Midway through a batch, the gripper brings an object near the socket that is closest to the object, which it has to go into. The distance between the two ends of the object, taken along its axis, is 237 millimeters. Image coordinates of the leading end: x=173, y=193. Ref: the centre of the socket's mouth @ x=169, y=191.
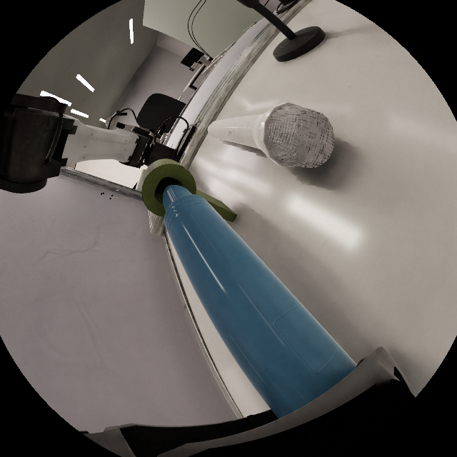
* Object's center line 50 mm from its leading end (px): x=195, y=228
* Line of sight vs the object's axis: 30 deg
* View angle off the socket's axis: 18 deg
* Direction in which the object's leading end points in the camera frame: [-0.50, -0.58, 0.64]
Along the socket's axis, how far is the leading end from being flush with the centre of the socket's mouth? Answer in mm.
Can't tell exactly at this size: roughly 0 to 5 mm. A closer look would help.
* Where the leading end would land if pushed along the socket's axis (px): x=172, y=192
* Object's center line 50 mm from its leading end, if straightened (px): x=186, y=218
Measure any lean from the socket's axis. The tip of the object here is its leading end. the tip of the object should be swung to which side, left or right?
right
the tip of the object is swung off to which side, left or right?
left
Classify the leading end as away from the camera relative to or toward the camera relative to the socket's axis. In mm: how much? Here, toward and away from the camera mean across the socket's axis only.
Away, 1.5 mm
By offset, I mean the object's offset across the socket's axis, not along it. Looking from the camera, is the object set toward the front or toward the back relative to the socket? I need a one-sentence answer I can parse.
It is set toward the back.
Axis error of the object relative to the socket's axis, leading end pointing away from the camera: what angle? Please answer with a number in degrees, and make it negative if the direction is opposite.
-11
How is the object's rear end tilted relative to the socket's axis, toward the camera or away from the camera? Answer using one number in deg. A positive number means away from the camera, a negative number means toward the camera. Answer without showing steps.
11
